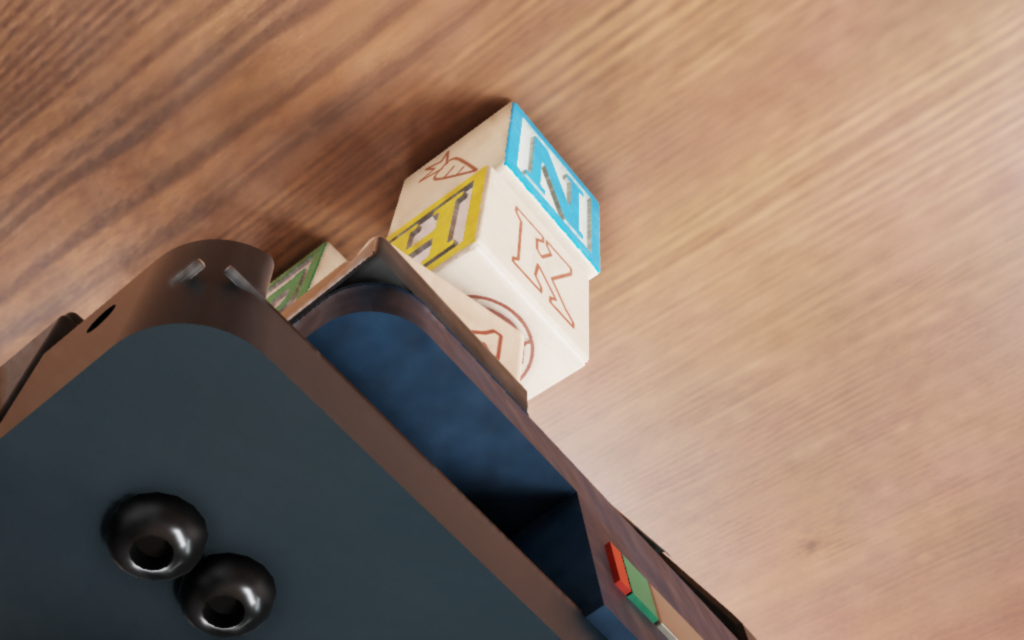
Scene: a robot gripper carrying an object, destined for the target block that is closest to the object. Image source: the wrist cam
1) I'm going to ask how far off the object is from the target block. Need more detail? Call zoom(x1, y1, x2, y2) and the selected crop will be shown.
zoom(190, 80, 740, 630)
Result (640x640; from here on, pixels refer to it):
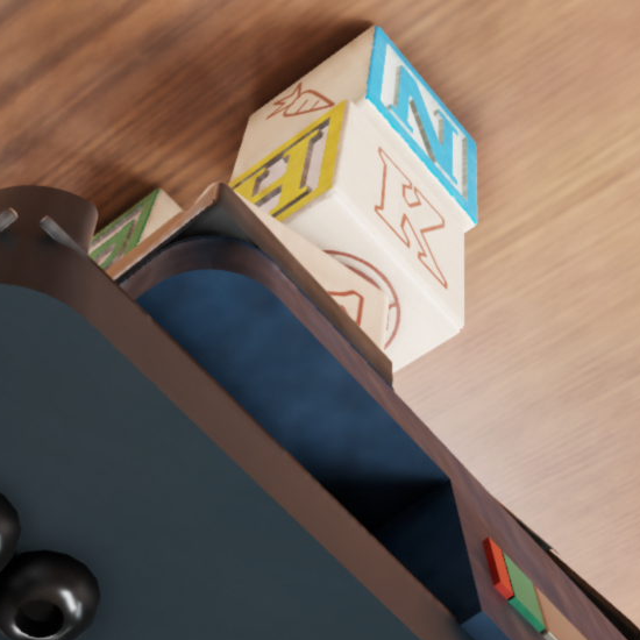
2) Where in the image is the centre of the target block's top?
(322, 312)
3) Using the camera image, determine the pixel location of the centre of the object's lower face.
(245, 307)
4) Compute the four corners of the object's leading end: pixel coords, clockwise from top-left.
(216, 175), (394, 296), (271, 424), (100, 318)
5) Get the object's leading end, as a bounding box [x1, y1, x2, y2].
[100, 175, 394, 424]
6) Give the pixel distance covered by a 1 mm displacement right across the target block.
6.9
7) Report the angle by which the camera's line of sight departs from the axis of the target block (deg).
35°
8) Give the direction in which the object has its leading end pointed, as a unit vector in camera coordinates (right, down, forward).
[0.07, -0.54, 0.84]
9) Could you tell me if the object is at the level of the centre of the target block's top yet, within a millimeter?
no
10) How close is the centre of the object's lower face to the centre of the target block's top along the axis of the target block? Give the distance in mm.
5.8 mm
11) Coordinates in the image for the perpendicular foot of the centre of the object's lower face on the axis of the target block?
(318, 336)
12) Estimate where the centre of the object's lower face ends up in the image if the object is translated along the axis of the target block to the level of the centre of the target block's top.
(251, 284)
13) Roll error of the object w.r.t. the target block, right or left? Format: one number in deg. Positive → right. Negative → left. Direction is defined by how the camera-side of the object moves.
-13
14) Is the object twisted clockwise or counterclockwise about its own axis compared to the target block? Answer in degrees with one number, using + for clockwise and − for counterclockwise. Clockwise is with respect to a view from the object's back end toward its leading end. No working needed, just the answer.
-13
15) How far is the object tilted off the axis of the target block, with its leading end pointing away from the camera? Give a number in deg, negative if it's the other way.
0
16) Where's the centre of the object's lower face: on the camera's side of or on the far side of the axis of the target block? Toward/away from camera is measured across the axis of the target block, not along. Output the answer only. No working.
camera's side
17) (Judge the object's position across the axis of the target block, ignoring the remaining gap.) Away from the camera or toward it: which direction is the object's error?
Toward the camera.
